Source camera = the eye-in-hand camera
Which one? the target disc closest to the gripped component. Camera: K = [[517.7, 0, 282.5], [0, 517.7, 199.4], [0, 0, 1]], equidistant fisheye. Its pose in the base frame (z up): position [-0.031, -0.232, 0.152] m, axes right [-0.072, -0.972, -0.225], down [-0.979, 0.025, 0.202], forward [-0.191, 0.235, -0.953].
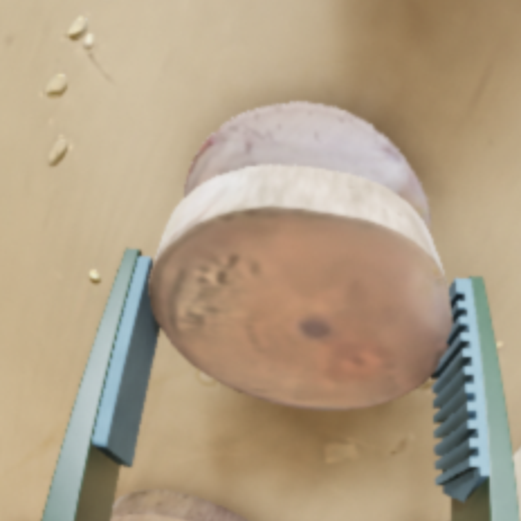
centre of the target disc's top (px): (300, 227)
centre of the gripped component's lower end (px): (301, 279)
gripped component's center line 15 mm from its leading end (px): (297, 319)
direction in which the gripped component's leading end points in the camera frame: [0.09, -0.49, 0.87]
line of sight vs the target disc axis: 19°
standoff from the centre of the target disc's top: 11.8 mm
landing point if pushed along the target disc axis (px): (309, 265)
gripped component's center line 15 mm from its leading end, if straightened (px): (288, 302)
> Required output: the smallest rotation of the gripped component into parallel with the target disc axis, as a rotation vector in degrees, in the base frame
[-6, 18, 0]
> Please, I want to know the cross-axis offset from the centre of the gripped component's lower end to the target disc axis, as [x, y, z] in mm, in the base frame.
[10.7, 1.8, 0.0]
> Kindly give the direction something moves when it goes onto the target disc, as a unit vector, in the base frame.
[0.00, 0.00, -1.00]
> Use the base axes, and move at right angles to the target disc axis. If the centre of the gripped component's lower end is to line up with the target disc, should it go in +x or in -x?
+x
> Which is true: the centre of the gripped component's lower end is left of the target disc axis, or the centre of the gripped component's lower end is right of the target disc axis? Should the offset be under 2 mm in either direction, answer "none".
right
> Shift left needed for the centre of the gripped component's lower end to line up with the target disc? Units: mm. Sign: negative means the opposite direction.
2.6
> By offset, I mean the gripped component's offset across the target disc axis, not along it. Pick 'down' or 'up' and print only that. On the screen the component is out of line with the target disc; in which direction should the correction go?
up
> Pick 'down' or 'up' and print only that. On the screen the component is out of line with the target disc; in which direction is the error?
down
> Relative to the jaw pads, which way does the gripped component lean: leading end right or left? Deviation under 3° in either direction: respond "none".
none
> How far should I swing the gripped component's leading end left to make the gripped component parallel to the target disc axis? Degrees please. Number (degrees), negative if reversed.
-7
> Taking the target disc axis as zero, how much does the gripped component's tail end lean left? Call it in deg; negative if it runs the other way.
-7
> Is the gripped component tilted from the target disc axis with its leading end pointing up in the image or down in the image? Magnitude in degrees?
up, 18°
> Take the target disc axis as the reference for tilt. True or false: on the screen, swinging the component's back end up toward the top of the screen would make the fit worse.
False
